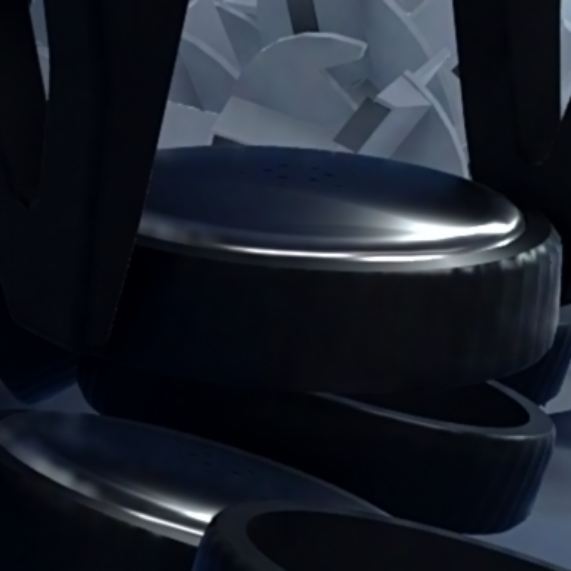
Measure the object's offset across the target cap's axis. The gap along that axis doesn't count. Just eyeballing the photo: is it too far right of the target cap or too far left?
It's too far right.
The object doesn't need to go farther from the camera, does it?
Yes, it does.
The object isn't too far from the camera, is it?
No, it isn't.
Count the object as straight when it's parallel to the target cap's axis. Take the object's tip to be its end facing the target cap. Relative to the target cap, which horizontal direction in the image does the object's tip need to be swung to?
Left
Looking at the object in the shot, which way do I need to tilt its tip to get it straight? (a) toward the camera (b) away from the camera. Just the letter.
a
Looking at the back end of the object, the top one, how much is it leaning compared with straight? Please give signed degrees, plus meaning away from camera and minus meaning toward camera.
-6°
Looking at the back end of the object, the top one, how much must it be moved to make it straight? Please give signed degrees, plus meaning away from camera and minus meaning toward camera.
+6°
